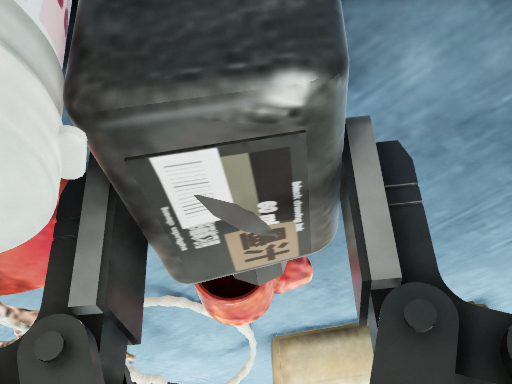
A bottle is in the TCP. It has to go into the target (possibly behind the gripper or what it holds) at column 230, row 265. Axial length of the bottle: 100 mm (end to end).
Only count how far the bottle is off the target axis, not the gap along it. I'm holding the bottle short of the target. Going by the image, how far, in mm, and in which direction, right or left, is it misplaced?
9 mm, right
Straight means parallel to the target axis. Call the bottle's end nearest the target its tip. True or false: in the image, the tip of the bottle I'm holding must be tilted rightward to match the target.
False
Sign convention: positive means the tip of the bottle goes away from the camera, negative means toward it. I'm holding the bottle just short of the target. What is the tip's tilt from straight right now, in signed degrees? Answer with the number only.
3
